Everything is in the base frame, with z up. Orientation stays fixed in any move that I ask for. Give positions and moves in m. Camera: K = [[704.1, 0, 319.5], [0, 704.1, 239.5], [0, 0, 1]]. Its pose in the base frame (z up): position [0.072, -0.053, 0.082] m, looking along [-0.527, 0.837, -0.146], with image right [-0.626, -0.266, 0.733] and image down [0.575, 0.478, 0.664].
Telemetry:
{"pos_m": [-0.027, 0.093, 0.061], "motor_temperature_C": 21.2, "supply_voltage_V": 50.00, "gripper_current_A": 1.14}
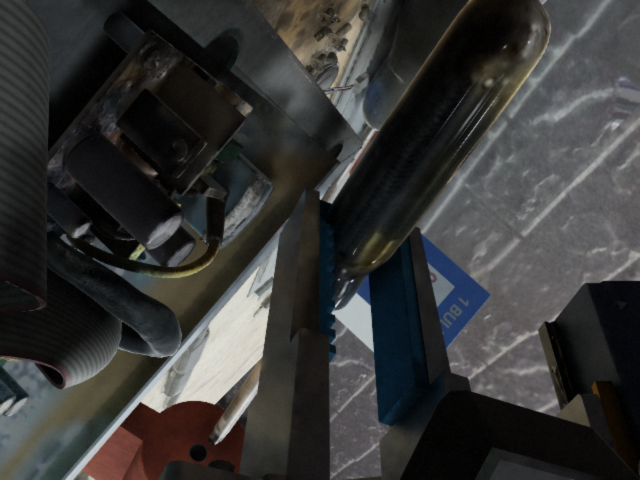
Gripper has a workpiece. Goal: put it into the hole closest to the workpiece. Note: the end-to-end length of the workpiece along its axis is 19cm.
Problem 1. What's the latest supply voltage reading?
50.00 V
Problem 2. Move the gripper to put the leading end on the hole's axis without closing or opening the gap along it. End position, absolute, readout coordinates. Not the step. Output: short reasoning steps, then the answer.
Now at [-0.027, 0.093, 0.061]
Move by [0.005, -0.001, -0.001]
x: -0.027 + 0.005 = -0.022
y: 0.093 - 0.001 = 0.092
z: 0.061 - 0.001 = 0.060
=> [-0.022, 0.092, 0.060]
